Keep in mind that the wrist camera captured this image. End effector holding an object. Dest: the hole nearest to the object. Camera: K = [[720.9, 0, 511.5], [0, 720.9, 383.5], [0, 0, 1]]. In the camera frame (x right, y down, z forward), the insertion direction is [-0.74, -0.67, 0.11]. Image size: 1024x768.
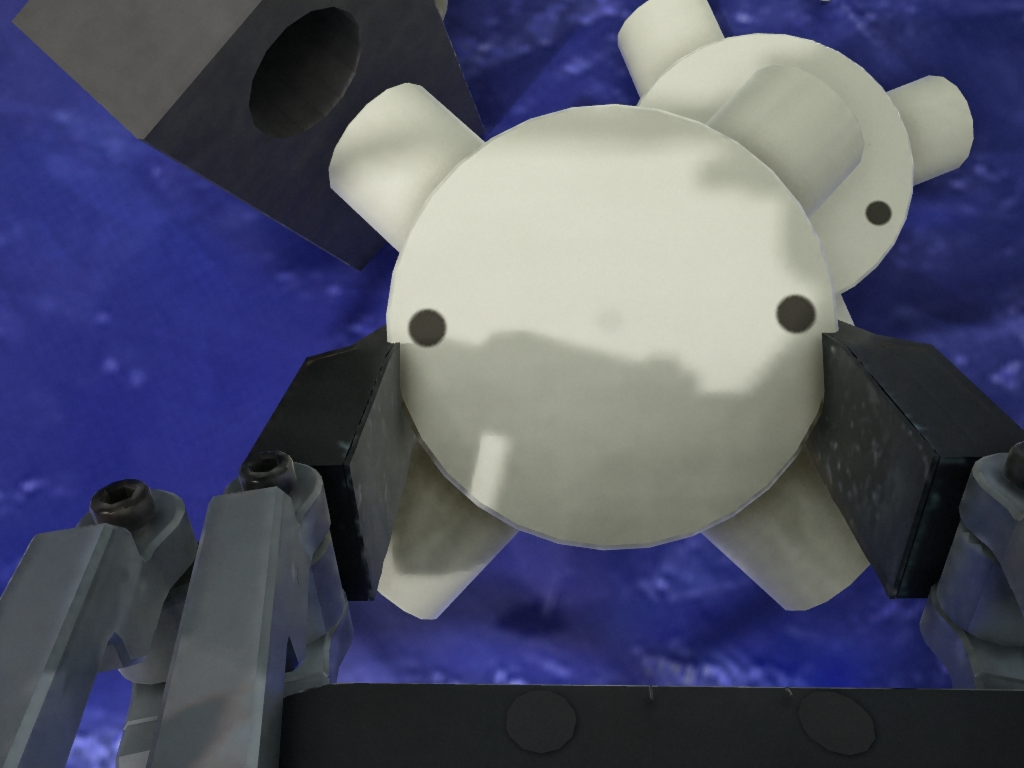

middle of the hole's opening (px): (308, 76)
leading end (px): (377, 139)
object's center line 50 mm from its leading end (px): (578, 323)
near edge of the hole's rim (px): (271, 43)
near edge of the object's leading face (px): (352, 117)
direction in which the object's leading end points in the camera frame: [-0.73, -0.68, 0.08]
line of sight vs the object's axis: 65°
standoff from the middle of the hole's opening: 13 mm
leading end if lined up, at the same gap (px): (362, 124)
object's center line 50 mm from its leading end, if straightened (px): (581, 319)
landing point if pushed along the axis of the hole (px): (325, 93)

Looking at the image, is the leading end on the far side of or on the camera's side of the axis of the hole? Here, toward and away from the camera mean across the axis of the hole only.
far side

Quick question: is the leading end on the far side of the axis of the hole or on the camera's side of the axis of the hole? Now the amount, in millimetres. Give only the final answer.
far side, 7 mm

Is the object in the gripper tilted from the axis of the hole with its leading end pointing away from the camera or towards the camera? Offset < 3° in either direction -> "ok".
ok

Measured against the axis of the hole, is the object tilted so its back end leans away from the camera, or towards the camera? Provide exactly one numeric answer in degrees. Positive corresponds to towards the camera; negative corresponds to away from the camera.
-2

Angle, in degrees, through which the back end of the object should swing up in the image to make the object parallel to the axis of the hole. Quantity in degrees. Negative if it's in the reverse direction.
1
